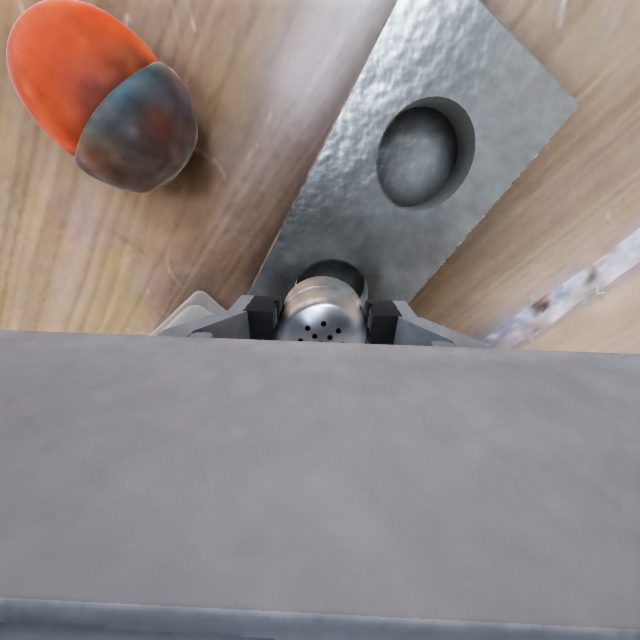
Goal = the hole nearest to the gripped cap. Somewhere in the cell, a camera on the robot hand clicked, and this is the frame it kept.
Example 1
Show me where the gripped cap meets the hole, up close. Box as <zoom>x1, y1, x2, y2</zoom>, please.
<zoom>240, 220, 400, 380</zoom>
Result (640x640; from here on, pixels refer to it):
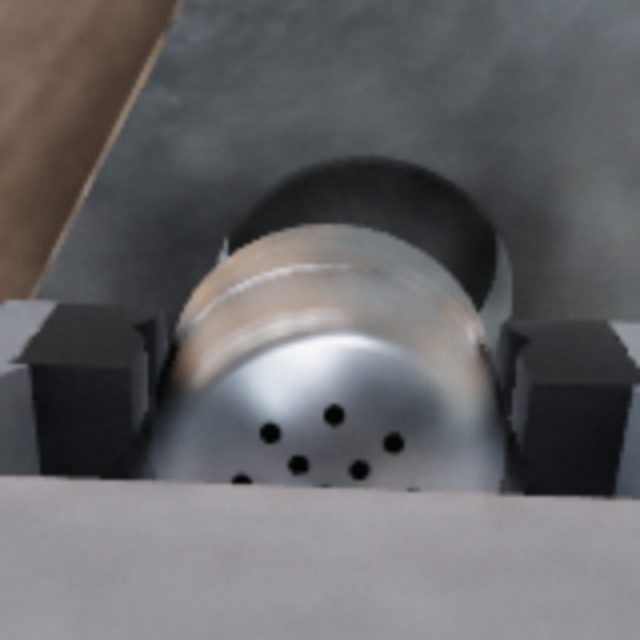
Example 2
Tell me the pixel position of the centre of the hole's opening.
[362, 302]
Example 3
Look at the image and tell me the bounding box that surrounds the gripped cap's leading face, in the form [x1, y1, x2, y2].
[169, 224, 490, 517]
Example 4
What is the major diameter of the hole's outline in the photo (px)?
297 px
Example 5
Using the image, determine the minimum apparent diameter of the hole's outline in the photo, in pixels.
272 px
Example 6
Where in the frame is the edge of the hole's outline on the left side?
[214, 300]
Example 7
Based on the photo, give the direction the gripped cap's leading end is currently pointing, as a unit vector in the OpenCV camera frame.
[0.02, -0.43, 0.90]
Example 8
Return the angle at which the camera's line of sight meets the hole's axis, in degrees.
24°
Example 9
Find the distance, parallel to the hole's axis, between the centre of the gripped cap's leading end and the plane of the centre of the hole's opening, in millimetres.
14.1 mm
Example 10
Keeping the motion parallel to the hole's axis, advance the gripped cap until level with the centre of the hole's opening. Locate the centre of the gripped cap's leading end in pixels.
[332, 322]
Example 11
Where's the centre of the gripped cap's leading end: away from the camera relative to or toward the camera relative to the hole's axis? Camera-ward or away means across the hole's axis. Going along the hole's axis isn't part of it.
away
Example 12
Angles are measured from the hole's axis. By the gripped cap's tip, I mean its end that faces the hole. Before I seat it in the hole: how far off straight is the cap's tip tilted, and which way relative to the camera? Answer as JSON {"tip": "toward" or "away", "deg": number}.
{"tip": "away", "deg": 4}
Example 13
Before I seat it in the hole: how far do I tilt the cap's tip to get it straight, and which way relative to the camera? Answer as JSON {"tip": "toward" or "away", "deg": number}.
{"tip": "toward", "deg": 4}
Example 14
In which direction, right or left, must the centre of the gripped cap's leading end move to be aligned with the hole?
right
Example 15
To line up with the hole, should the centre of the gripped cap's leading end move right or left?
right
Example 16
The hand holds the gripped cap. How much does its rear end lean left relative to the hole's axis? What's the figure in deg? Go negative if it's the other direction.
-1
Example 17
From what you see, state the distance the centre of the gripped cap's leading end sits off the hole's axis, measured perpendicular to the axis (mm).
4.2 mm
